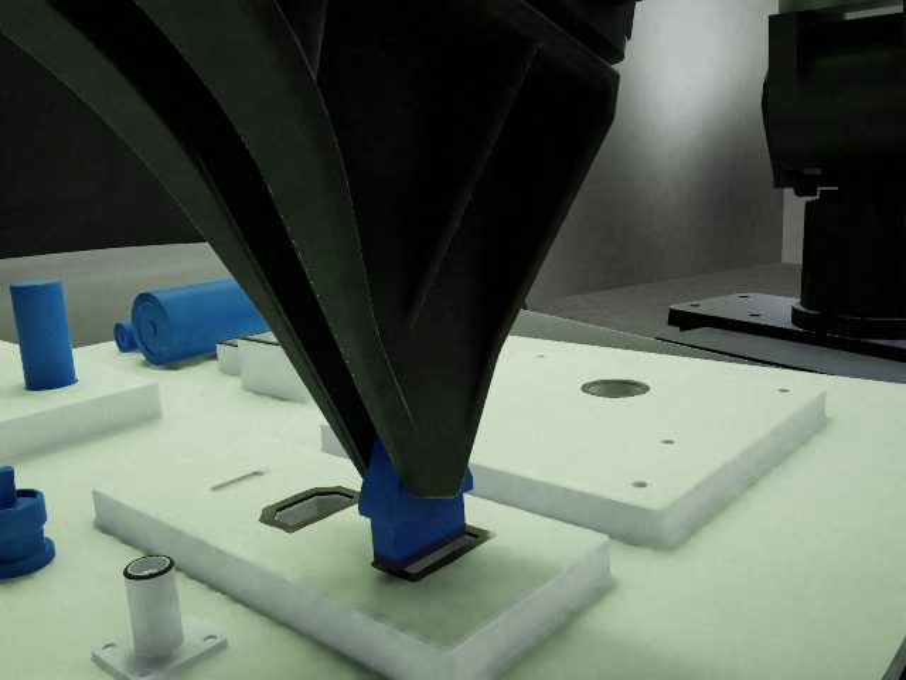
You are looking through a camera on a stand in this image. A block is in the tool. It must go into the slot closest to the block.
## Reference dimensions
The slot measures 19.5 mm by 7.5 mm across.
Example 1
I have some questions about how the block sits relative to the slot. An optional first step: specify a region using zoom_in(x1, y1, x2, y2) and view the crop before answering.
zoom_in(330, 450, 510, 630)
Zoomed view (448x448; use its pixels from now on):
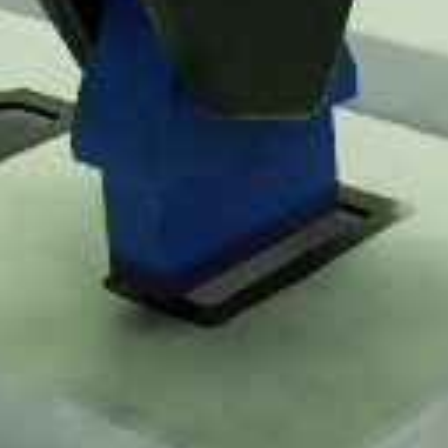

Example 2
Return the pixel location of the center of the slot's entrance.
(261, 245)

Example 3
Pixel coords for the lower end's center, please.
(228, 242)

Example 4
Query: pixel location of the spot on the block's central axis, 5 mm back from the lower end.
(223, 181)

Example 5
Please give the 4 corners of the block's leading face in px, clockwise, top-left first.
(109, 277), (280, 188), (341, 209), (170, 302)

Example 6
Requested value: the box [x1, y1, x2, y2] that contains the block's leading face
[109, 188, 341, 302]

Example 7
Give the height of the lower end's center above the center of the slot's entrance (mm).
2.1 mm

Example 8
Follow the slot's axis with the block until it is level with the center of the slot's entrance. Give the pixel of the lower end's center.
(230, 267)

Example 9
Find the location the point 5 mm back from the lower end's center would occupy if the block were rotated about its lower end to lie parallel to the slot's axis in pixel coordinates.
(224, 181)

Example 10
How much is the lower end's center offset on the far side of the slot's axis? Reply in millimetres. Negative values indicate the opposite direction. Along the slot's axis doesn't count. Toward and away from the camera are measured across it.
-3.3

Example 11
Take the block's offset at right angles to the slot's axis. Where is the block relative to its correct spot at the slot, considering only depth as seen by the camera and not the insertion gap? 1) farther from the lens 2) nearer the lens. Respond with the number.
2

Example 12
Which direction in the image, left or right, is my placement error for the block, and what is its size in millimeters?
Left, 2.5 mm

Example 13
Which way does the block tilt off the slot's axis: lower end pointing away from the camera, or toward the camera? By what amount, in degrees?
0 degrees
